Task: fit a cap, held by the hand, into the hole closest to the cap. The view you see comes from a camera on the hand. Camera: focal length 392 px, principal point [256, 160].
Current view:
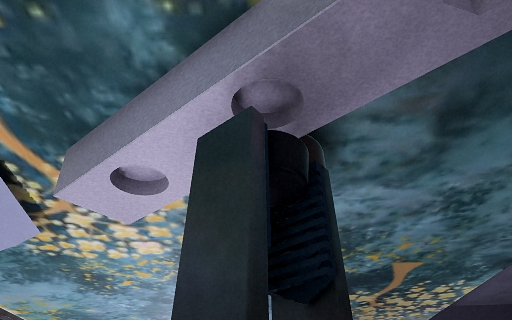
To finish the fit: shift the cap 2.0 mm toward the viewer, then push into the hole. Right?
Not yet. Tilt the cap's rear end 5 degrees to the right, pivoting on its leading end. Then make that move, and guide it straight in.
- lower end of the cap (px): [269, 153]
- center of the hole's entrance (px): [267, 105]
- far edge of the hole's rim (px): [269, 128]
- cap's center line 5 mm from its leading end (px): [269, 165]
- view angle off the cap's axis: 54 degrees
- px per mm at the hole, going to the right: 2.8
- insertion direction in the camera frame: [-0.03, -0.82, 0.57]
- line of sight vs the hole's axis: 47 degrees
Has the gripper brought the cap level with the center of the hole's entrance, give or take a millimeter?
no
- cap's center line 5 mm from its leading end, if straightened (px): [270, 165]
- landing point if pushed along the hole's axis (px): [267, 109]
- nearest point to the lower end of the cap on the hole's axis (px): [270, 150]
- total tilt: 5 degrees
